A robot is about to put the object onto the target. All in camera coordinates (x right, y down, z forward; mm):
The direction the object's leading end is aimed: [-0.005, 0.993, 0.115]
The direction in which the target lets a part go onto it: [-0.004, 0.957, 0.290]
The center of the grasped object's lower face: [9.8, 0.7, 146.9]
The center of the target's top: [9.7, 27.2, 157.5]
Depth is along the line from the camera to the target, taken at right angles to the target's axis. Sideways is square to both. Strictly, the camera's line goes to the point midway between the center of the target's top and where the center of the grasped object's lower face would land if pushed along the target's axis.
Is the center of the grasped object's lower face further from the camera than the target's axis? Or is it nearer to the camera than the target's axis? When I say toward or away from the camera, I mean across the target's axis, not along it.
nearer
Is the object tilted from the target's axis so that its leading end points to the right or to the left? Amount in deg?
1° right
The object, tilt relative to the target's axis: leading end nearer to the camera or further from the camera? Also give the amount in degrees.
10° nearer
